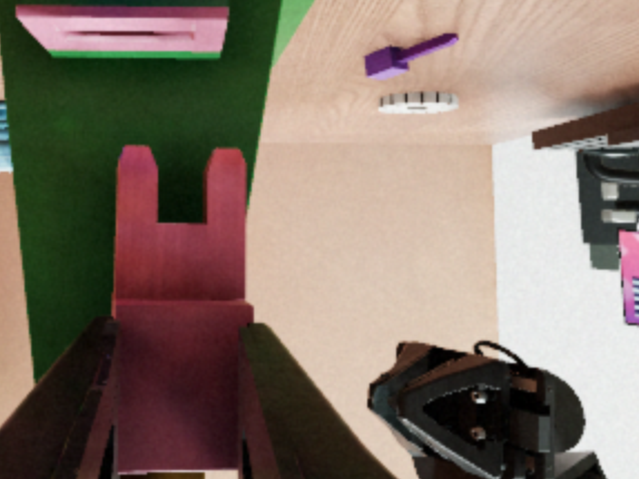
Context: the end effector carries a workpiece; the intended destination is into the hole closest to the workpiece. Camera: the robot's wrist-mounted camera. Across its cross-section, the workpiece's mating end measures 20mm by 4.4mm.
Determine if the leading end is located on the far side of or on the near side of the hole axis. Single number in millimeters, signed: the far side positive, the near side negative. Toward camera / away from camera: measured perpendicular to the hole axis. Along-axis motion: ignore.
-1.1

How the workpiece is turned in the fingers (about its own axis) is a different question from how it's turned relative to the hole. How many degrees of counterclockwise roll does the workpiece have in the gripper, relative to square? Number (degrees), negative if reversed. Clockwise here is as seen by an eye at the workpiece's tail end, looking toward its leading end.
-7

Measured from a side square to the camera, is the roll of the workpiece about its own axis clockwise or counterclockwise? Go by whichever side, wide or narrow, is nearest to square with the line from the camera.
clockwise
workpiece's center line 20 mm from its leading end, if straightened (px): [179, 277]
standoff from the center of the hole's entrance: 18.4 mm
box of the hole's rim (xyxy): [61, 31, 190, 41]

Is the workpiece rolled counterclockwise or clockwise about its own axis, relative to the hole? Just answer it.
clockwise
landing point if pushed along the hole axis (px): [183, 36]
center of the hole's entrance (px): [127, 36]
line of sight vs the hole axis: 75 degrees
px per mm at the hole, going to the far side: 1.6
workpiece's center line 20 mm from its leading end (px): [179, 277]

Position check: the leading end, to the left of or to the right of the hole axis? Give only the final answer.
right

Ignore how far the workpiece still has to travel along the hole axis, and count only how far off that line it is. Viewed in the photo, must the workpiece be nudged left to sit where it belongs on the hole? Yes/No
Yes
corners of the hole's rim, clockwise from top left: [61, 31], [190, 32], [190, 41], [68, 39]
